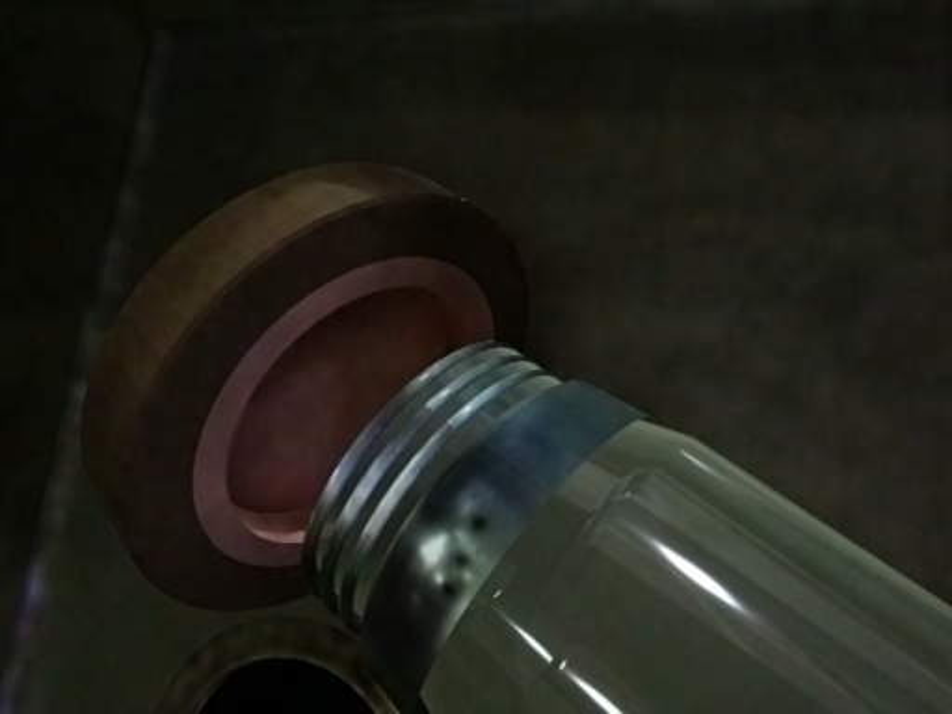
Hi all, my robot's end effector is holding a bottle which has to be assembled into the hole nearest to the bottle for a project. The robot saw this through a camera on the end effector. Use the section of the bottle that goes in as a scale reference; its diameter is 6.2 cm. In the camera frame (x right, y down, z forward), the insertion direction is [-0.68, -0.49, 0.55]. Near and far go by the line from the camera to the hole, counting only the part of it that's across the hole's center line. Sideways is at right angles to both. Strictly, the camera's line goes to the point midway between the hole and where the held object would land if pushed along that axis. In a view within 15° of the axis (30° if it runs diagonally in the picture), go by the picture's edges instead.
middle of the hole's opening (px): (365, 421)
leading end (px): (421, 470)
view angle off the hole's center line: 53.3°
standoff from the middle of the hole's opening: 19 mm
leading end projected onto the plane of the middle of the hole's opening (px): (366, 420)
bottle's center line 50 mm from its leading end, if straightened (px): (615, 646)
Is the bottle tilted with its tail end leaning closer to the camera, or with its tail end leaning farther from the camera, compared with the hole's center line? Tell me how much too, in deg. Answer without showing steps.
farther, 8.0°
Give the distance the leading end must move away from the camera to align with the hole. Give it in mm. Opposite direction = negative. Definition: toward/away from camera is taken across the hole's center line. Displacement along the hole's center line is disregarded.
0
